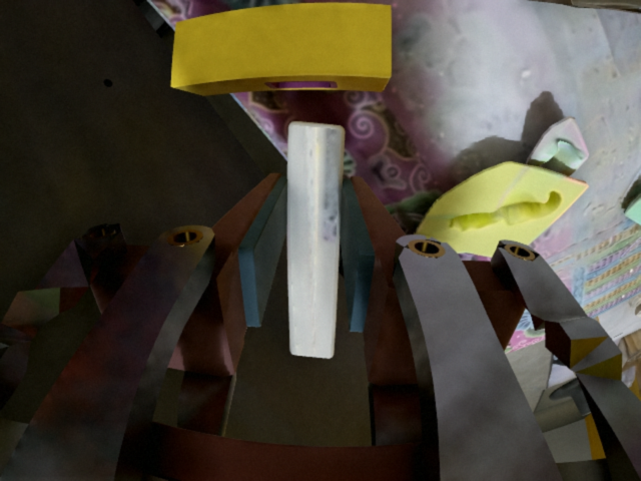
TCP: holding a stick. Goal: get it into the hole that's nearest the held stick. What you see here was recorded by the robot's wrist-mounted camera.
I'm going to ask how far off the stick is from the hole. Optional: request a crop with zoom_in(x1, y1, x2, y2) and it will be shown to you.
zoom_in(190, 30, 530, 370)
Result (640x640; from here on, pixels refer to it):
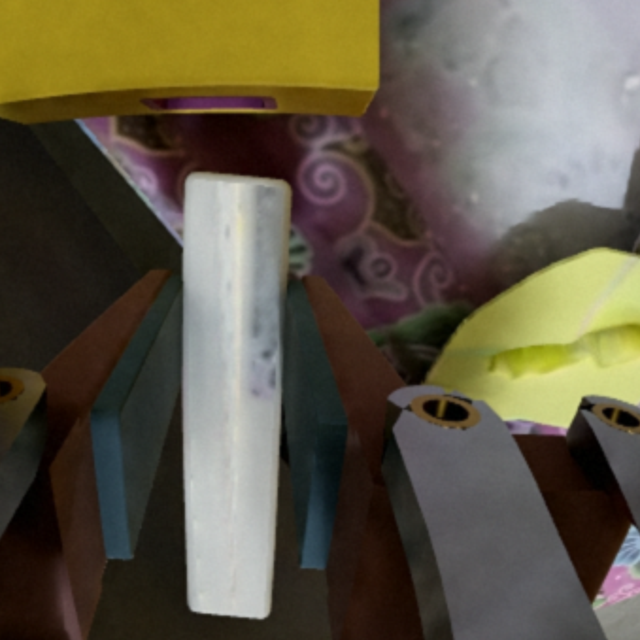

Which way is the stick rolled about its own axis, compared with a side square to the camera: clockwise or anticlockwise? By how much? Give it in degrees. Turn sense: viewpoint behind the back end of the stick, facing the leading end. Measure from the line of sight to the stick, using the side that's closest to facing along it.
Anticlockwise, 3 deg

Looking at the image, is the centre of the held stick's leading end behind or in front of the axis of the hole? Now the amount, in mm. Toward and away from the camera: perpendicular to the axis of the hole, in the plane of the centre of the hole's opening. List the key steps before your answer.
Leading end at x=237, y=173, hole at x=209, y=103
Gap along the axis ≈ 14.7 mm
Pushed straight in, it lands at x=239, y=98
Its miss has a component of 4.9 px toward the viewer
Scale that way ≈ 1.04 px/mm
Offset = 4.9 / 1.04 = 4.7 mm
Answer: In front, 4.7 mm

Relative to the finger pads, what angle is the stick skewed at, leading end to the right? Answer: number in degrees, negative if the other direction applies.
0

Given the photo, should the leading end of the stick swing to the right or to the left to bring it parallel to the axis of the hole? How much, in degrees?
Left, 1 deg

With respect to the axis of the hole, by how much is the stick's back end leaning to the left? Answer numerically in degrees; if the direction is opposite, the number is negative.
1

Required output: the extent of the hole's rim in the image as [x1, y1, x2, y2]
[149, 97, 265, 109]

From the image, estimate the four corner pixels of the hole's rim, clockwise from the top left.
x=149, y=99, x=262, y=97, x=265, y=108, x=163, y=109

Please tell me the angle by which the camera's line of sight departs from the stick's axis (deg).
85 deg
